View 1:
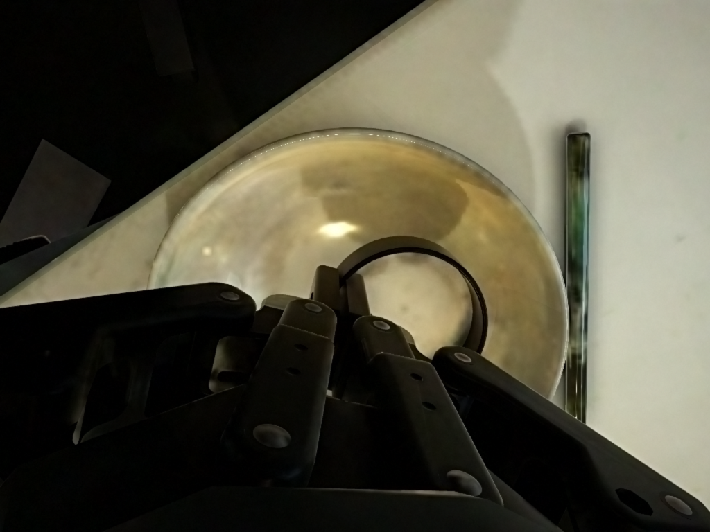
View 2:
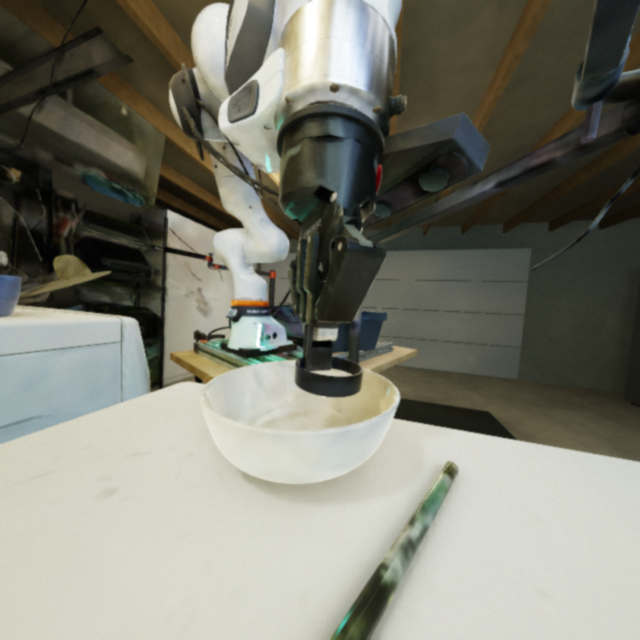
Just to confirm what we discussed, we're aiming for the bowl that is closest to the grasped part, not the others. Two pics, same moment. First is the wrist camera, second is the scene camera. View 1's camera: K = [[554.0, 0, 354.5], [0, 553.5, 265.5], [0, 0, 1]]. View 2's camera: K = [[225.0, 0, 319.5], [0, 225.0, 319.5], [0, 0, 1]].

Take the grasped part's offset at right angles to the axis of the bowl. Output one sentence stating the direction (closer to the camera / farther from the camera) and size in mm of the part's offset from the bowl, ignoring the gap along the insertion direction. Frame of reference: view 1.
The part is 10.9 mm closer to the camera.
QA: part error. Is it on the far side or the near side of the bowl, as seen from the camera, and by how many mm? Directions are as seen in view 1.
Near side, 10.9 mm
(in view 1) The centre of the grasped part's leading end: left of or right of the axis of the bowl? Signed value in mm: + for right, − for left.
16.2
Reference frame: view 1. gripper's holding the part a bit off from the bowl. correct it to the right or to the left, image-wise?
to the left
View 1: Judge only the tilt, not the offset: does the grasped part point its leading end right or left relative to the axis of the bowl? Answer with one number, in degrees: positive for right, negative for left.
-3.9
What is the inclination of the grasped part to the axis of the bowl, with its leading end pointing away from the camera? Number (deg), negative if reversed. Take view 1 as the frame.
0.5
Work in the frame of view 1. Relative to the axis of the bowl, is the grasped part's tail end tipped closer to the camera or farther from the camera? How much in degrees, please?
Closer, 0.5°
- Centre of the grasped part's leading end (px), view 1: [398, 311]
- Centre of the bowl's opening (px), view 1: [353, 345]
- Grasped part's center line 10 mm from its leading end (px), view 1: [404, 323]
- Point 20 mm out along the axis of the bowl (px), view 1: [354, 375]
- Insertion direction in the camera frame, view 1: [-0.02, -0.30, 0.95]
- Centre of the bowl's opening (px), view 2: [302, 382]
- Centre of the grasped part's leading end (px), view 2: [327, 382]
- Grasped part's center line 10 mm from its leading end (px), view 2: [329, 370]
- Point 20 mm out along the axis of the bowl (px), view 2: [303, 357]
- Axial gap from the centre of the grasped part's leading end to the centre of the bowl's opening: 2.0 mm
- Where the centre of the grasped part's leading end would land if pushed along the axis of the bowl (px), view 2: [327, 385]
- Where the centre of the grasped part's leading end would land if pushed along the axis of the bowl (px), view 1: [398, 309]
